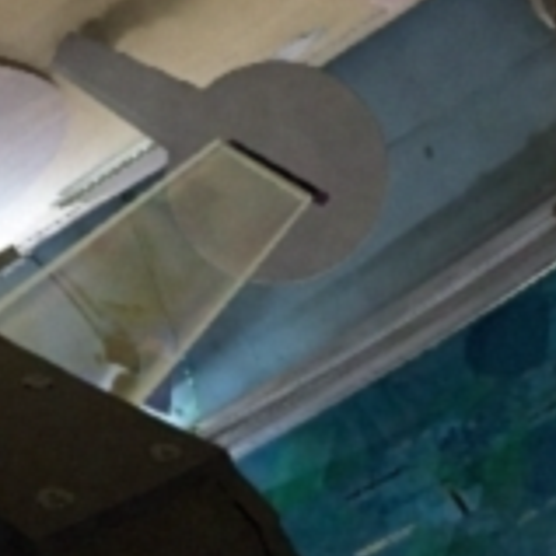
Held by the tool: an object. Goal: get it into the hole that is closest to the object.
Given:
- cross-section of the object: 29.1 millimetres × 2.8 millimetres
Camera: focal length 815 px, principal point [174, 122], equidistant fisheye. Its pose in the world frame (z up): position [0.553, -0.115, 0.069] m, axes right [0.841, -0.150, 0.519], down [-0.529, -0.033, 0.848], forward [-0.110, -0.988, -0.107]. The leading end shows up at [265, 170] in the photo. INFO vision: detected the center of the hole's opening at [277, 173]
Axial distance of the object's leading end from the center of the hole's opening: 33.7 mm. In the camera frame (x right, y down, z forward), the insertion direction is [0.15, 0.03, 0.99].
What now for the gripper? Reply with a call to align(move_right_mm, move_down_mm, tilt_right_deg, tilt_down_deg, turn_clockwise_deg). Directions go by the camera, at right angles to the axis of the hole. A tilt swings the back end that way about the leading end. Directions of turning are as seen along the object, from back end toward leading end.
align(2.2, 1.7, 13, -14, -1)
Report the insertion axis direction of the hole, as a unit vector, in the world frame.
[0.00, -1.00, 0.00]
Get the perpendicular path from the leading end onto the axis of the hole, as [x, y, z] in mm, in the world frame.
[0.9, 0.0, 2.6]
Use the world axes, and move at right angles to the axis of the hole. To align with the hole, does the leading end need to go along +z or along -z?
+z
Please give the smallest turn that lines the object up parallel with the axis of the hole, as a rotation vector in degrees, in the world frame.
[-5, 0, -19]
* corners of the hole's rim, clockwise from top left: [237, 142], [323, 192], [316, 203], [231, 153]
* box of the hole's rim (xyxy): [231, 142, 323, 203]
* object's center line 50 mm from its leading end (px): [200, 234]
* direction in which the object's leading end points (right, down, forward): [0.37, -0.21, 0.91]
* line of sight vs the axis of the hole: 2°
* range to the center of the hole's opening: 24.7 cm
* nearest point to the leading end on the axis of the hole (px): [273, 176]
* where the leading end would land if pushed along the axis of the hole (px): [269, 167]
